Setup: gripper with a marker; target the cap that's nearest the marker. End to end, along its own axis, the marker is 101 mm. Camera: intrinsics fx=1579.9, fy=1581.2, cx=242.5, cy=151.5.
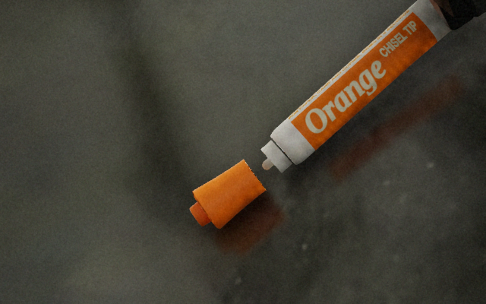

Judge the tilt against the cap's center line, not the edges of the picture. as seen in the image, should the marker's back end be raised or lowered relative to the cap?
it should be lowered.
